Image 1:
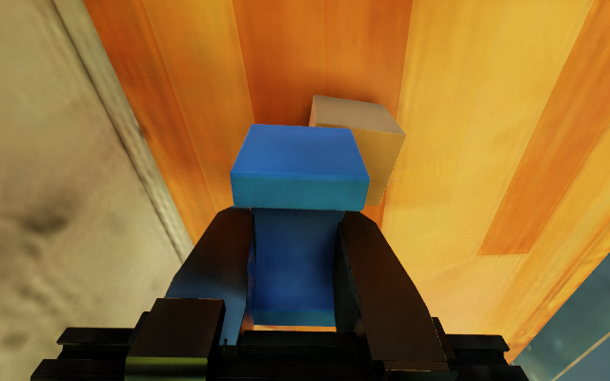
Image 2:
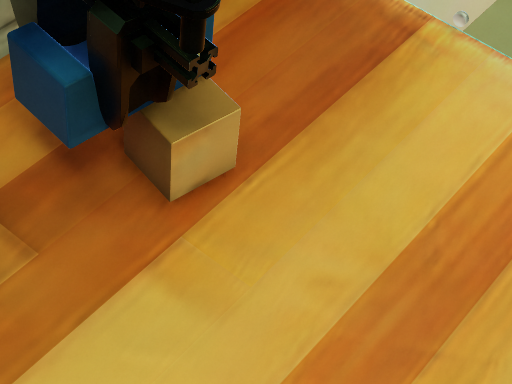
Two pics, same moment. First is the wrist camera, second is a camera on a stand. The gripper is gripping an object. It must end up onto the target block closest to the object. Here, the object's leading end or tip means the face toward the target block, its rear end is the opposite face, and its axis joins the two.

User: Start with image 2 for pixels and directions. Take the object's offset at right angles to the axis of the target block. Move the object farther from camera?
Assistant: No
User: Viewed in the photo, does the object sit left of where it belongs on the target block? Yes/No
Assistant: Yes
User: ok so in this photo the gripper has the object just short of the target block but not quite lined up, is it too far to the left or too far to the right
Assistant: too far to the left
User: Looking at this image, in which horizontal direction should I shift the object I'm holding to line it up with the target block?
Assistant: To the right.
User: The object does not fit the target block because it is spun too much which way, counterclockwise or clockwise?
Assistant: counterclockwise
